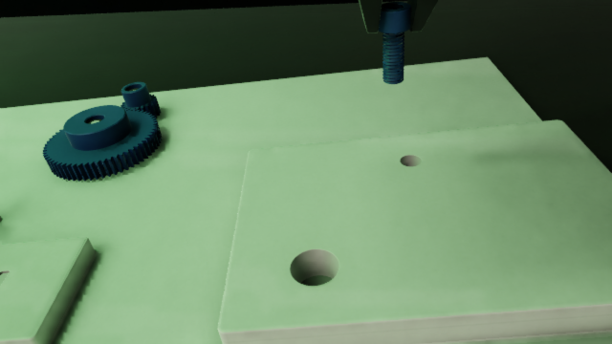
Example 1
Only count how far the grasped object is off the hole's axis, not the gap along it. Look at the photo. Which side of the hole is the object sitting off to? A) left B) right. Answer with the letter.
A

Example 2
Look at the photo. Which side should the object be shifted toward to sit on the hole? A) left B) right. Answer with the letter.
B
